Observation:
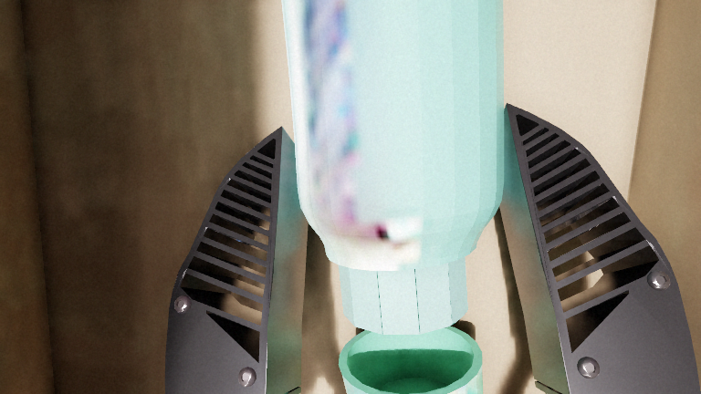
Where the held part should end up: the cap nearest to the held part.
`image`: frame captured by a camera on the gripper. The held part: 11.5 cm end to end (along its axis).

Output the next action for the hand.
It's lined up and straight, so push it straight in.
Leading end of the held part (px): x=405, y=305
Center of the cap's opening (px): x=408, y=353
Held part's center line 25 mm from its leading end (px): x=397, y=218
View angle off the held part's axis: 67°
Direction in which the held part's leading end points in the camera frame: [0.10, 0.98, 0.15]
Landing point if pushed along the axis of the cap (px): x=409, y=354
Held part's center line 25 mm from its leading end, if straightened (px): x=396, y=218
